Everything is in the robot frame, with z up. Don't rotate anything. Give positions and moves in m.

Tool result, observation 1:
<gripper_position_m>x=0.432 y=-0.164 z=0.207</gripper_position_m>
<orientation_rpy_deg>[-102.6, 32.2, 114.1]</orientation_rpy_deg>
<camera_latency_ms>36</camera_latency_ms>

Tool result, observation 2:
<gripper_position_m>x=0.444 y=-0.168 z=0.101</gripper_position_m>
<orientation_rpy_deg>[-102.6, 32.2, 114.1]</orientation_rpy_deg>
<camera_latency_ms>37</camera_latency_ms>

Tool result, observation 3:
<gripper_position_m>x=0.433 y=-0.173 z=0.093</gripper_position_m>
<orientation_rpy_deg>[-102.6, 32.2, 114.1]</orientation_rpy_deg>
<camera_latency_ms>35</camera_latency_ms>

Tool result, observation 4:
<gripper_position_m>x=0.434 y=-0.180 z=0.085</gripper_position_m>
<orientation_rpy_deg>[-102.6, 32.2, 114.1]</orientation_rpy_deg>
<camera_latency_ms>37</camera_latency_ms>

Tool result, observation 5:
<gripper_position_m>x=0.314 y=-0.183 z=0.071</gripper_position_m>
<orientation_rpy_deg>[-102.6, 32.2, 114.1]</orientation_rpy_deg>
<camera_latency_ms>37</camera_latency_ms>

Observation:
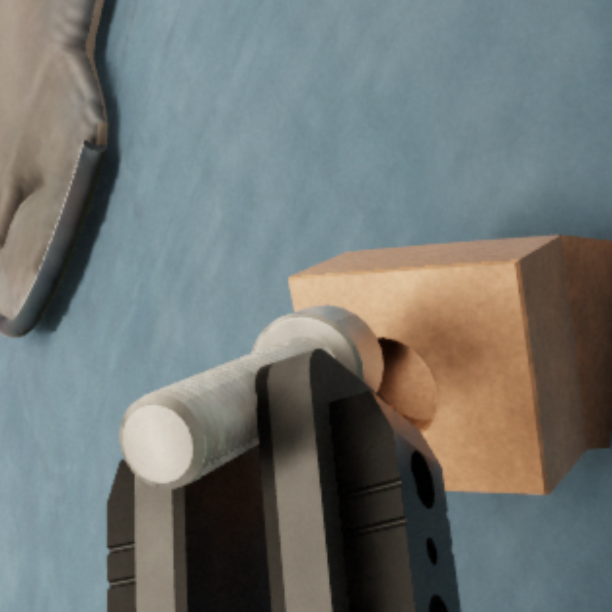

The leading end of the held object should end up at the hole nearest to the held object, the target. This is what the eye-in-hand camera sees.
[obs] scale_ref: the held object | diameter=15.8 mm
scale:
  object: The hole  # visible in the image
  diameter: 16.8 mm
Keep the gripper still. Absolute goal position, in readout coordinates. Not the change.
x=0.314 y=-0.183 z=0.071

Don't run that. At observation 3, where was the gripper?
x=0.433 y=-0.173 z=0.093

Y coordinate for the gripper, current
-0.183
